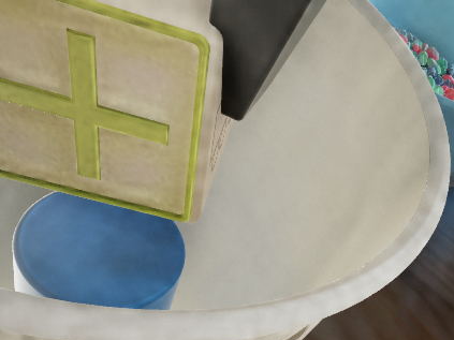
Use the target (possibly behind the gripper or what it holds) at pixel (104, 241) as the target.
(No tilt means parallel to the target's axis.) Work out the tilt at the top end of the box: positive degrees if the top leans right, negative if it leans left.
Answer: -6°
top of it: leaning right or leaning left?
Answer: left
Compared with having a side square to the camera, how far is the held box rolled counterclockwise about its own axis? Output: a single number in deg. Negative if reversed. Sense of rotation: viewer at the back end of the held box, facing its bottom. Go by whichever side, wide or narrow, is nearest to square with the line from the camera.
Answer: -17
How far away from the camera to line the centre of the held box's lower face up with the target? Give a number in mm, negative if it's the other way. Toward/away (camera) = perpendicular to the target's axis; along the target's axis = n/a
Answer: -1.7
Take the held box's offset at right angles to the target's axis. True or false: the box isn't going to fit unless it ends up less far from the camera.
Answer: True
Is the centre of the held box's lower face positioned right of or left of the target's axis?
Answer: Right
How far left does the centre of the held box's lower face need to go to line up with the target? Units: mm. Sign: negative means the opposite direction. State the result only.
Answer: +0.9
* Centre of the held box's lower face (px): (126, 137)
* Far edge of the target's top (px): (113, 183)
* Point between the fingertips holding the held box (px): (117, 48)
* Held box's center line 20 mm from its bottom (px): (128, 18)
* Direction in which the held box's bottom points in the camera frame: [-0.30, 0.62, 0.73]
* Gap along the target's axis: 24.9 mm
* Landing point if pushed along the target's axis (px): (110, 235)
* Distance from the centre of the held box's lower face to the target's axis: 1.9 mm
